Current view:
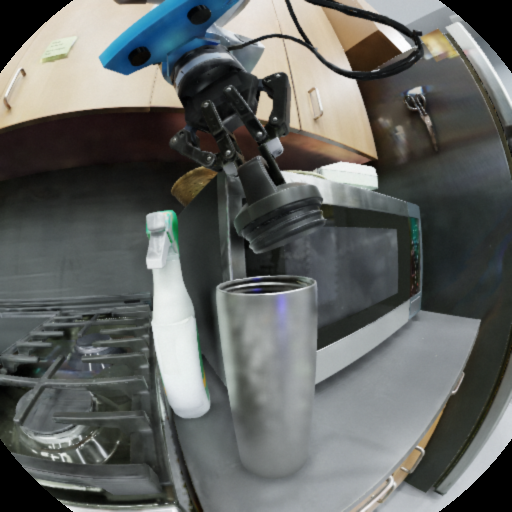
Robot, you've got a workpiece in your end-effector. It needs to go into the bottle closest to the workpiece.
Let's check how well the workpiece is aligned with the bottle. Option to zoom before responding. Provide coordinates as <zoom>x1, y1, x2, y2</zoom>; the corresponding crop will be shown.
<zoom>170, 80, 410, 320</zoom>
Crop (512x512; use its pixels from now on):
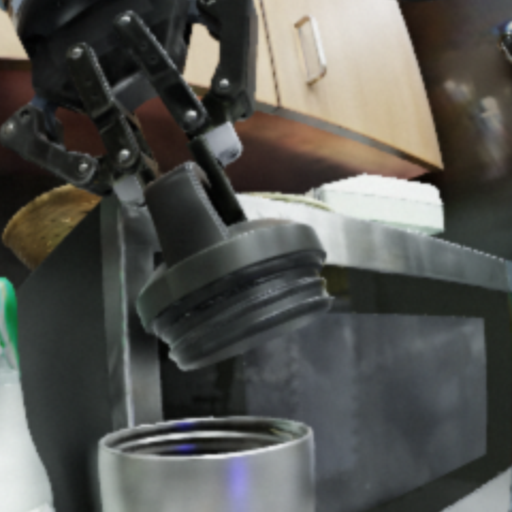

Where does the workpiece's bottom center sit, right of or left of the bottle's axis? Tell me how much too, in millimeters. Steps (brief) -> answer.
Bottom at (257, 341), bottle at (205, 433)
Gap along the axis ≈ 31.0 mm
Pushed straight in, it lands at (262, 423)
Its miss has a component of 56.7 px right
Scale that way ≈ 2.75 px/mm
Offset = 56.7 / 2.75 = 20.6 mm
So: 20.6 mm right

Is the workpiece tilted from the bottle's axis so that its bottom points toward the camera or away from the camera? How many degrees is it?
4° toward

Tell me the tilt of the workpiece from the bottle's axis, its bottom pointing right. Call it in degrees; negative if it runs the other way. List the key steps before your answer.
Bottom at (257, 341)
50 mm back along its center line: (207, 225)
If it were straight, that would be at (247, 213)
The difference has a component of 41.4 px left
At about 2.56 px/mm, that's 41.4 / 2.56 = 16.2 mm
Its rear end leans asin(16.2 / 50) = 19° that way, so its bottom points right
So: 19

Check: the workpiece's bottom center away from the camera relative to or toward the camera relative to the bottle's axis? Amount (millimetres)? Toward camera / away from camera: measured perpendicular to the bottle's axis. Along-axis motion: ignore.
Unclear from this view: probably between 13.0 mm away and 30.0 mm away. I'd look again from closer, or from another side.

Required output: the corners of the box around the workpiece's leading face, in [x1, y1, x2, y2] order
[182, 308, 332, 372]

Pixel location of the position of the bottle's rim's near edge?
(198, 456)

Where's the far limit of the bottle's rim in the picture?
(210, 419)

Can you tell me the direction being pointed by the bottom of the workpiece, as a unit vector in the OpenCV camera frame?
[0.37, 0.93, -0.06]

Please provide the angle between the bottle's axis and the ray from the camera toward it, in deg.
80

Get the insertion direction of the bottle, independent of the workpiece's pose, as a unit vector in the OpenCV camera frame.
[0.06, 1.00, 0.04]

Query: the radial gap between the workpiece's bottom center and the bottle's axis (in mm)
26.4

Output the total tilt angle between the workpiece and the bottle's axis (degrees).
19
